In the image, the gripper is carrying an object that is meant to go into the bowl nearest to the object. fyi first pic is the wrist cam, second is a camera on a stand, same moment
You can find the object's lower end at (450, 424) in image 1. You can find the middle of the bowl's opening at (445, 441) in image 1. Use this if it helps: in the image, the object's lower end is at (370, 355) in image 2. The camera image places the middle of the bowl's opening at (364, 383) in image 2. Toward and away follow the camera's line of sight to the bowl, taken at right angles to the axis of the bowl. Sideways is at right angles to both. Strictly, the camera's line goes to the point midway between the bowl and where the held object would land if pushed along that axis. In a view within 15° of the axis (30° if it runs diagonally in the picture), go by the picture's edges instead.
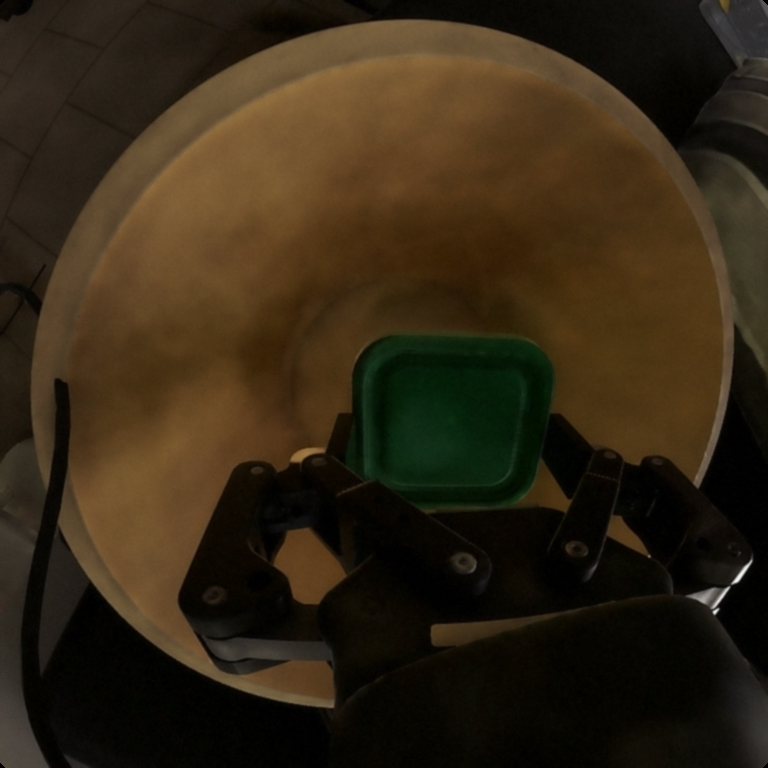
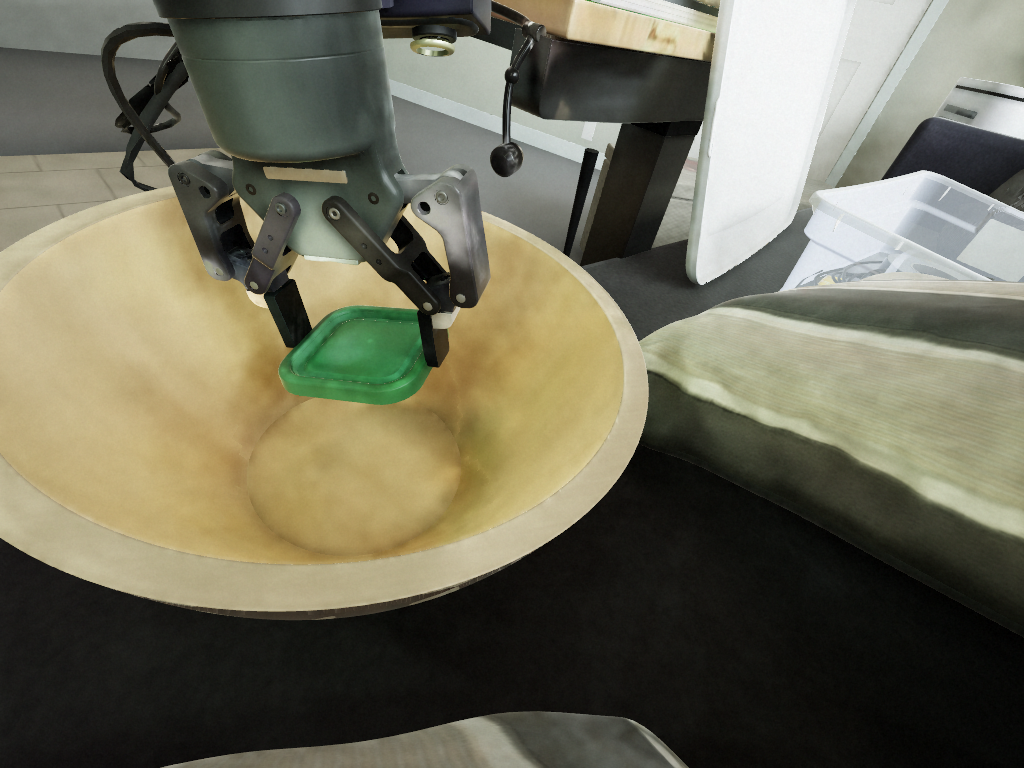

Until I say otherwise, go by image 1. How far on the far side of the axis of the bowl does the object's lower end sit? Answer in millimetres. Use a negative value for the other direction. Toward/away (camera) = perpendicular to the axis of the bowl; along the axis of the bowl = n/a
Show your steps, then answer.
Image 1: leading end at (450, 424), bowl at (445, 441)
Image 2: leading end at (370, 355), bowl at (364, 383)
Let g be the gap along the axis, d the offset away from image 1's camera, and s the offset to the right in image 1
s ≈ 6.5 mm
In image 1 it looks -4.6 mm out along the axis: 0.53 g + 0.85 d - 0.03 s = -4.6
In image 2 it looks 17.1 mm out along the axis: 0.75 g - 0.65 d + 0.13 s = 17.1
Solving: g = 11.2 mm, d = -12.1 mm
Final answer: -12.1
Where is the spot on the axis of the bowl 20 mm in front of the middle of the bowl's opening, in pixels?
(460, 460)
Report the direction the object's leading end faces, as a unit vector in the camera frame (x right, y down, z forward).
[0.06, -0.33, 0.94]
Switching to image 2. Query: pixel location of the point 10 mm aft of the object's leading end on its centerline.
(366, 341)
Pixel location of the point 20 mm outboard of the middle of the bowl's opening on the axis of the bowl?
(363, 357)
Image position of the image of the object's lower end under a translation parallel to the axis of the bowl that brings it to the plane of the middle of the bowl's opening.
(370, 369)
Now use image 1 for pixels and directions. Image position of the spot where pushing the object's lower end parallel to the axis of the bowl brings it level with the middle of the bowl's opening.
(442, 415)
